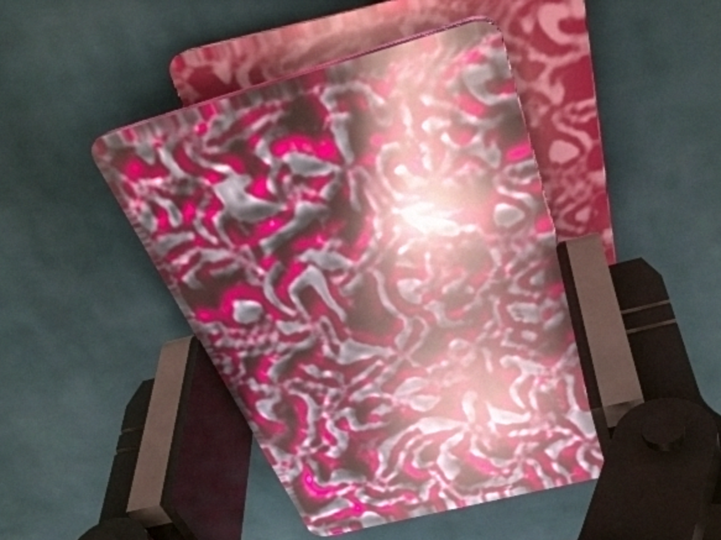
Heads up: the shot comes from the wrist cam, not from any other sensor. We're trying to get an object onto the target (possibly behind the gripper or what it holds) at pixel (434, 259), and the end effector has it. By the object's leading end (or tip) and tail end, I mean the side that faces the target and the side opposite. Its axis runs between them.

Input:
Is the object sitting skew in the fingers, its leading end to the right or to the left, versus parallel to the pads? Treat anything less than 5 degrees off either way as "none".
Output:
none
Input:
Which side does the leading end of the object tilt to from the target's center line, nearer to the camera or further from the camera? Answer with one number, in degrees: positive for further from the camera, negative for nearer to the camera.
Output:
3
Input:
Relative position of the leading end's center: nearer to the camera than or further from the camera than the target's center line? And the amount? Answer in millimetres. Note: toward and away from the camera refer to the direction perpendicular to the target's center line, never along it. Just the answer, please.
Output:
Further, 4.0 mm
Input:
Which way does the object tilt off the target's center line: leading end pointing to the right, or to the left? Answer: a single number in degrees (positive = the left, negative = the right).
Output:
-1
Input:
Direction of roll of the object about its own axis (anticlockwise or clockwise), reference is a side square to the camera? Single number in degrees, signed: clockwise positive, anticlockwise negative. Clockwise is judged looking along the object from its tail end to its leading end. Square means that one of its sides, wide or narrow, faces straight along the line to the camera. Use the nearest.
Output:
-18
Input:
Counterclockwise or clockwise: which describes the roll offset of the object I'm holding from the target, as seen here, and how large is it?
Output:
Counterclockwise, 4°.
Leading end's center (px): (389, 320)
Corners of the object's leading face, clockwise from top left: (91, 135), (494, 7), (618, 462), (320, 528)
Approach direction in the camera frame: [-0.02, -0.70, 0.72]
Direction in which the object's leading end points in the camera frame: [-0.01, -0.66, 0.75]
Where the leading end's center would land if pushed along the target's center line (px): (388, 281)
